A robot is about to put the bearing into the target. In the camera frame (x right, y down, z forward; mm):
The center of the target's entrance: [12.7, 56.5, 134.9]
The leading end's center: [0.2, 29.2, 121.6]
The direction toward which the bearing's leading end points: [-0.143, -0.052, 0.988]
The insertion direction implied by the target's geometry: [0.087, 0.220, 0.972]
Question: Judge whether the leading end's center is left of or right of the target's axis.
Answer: left
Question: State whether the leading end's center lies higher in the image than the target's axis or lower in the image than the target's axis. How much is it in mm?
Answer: 24 mm higher
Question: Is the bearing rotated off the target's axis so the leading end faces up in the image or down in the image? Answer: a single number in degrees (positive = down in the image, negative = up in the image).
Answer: -16
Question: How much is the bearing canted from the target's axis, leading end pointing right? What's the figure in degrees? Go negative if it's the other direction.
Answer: -13
